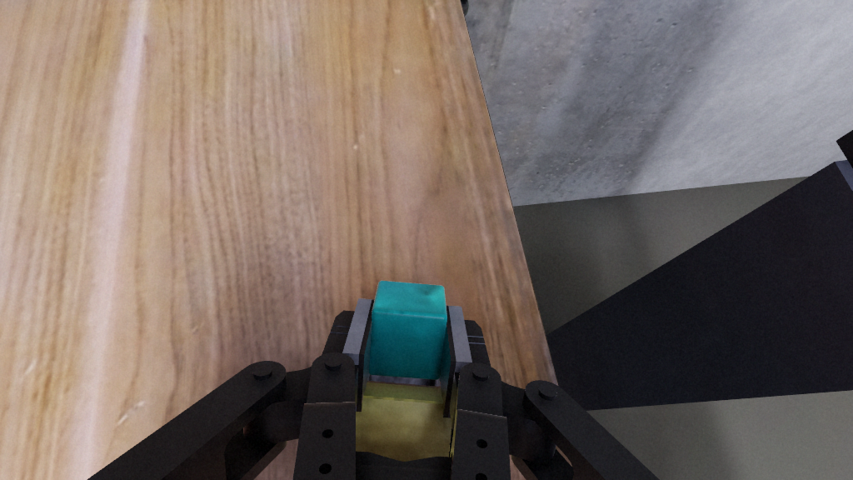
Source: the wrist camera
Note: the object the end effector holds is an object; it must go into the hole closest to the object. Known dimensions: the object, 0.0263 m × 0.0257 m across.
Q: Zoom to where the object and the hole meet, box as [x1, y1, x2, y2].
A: [330, 270, 480, 420]
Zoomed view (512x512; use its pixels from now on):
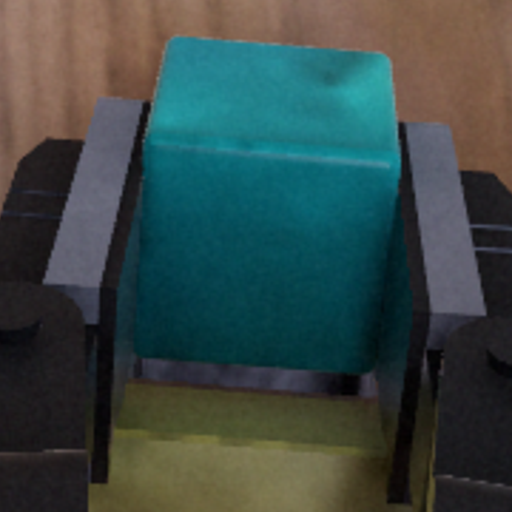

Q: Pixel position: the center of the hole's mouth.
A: (250, 352)

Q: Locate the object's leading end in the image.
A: (257, 301)

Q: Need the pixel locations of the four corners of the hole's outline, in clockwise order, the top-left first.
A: (140, 313), (364, 331), (378, 398), (117, 376)

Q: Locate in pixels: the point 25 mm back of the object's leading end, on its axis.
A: (275, 105)

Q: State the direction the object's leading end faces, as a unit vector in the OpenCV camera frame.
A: [-0.09, 0.94, 0.33]

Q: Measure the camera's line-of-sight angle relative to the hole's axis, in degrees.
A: 75 deg

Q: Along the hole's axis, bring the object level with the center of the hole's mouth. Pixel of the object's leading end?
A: (252, 359)

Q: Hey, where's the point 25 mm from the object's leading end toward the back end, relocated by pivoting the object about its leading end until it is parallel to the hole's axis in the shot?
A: (277, 82)

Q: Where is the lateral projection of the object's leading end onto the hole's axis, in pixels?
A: (255, 295)

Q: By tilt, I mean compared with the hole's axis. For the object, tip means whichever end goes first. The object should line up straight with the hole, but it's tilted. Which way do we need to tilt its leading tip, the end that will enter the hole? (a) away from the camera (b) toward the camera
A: b

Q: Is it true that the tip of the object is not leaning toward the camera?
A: Yes

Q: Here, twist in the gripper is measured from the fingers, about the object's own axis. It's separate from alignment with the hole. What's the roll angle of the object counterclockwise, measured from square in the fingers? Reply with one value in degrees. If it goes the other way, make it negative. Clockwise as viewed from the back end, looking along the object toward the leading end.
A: 0

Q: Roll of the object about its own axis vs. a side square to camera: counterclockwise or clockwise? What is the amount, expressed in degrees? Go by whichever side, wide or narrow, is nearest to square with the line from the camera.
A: counterclockwise, 1 deg

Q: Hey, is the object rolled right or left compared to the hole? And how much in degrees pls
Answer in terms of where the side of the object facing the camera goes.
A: 0 deg

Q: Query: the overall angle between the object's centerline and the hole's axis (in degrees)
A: 21 deg
